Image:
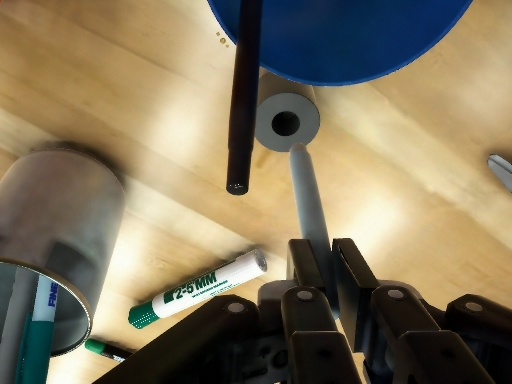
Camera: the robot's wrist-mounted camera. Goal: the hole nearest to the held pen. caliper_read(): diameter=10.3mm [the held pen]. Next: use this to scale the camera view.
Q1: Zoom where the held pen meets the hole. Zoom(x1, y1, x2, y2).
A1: zoom(220, 70, 340, 190)
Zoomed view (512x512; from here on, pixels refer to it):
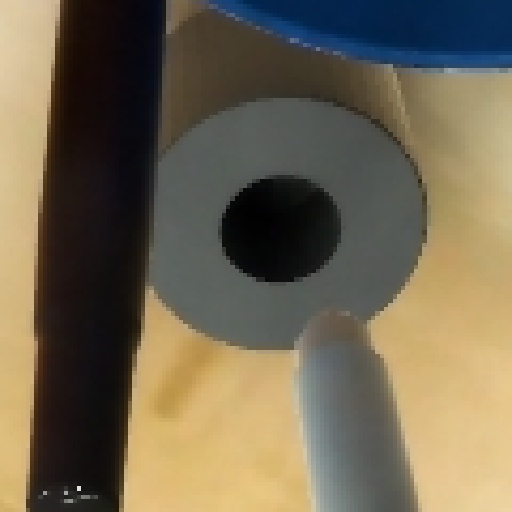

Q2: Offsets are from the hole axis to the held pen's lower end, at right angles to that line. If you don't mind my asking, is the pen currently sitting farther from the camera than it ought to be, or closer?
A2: farther

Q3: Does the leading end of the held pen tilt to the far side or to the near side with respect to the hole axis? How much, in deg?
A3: 0 deg

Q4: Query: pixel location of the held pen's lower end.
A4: (327, 309)

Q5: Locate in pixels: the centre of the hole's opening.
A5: (280, 230)

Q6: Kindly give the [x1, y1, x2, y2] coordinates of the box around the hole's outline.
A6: [219, 175, 341, 282]

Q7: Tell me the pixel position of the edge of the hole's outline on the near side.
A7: (272, 176)

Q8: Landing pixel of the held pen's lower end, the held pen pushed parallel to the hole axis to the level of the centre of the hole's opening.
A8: (316, 238)

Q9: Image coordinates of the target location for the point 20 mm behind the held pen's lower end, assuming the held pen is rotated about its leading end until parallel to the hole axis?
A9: (343, 412)

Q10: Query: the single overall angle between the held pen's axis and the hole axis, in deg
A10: 1 deg
